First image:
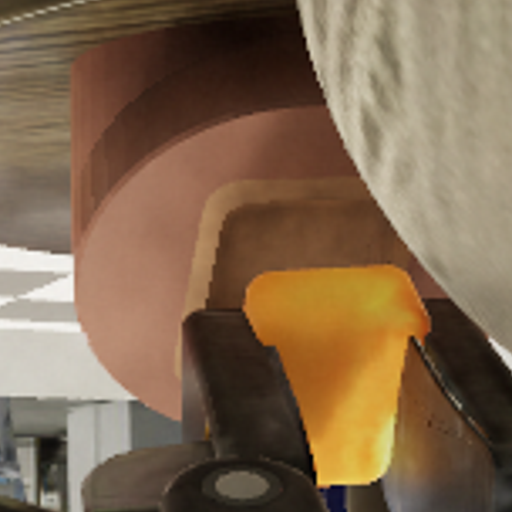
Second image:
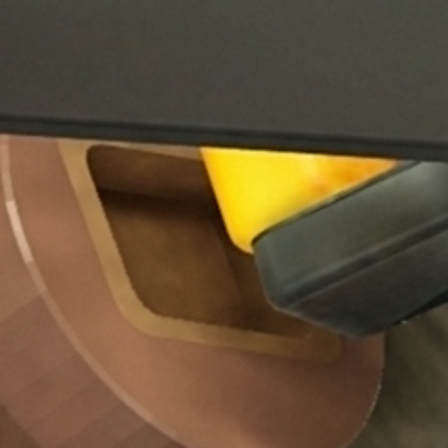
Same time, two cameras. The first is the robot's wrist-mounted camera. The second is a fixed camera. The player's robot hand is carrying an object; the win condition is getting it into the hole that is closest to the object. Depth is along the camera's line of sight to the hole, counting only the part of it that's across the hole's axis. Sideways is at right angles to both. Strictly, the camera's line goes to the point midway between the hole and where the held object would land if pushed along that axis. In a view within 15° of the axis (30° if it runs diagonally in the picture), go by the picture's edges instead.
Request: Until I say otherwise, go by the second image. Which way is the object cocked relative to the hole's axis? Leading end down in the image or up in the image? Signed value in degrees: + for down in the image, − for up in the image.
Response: -4
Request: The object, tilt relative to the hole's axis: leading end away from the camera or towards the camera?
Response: towards
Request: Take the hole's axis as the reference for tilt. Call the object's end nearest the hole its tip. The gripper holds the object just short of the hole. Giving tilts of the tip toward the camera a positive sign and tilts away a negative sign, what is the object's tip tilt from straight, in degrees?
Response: +5°
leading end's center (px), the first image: (311,343)
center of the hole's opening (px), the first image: (295,287)
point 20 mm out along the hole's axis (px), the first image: (319,422)
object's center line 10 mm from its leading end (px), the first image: (328,404)
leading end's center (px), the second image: (271,201)
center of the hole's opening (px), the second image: (201,241)
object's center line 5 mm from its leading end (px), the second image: (311,178)
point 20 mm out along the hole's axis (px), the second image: (343,142)
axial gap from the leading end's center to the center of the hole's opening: 9 mm
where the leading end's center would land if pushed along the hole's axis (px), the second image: (206,246)
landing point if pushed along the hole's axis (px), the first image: (300,283)
